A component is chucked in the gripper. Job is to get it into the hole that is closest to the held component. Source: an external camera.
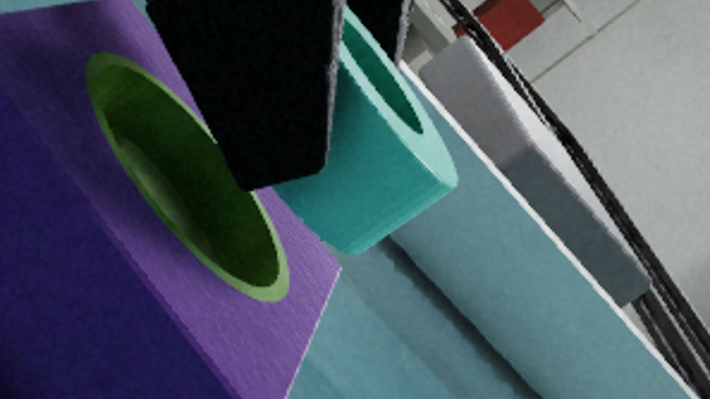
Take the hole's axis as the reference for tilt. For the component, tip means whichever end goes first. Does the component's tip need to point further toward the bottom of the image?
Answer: Yes

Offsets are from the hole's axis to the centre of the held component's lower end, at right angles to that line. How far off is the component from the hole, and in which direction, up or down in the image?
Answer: 5 mm down
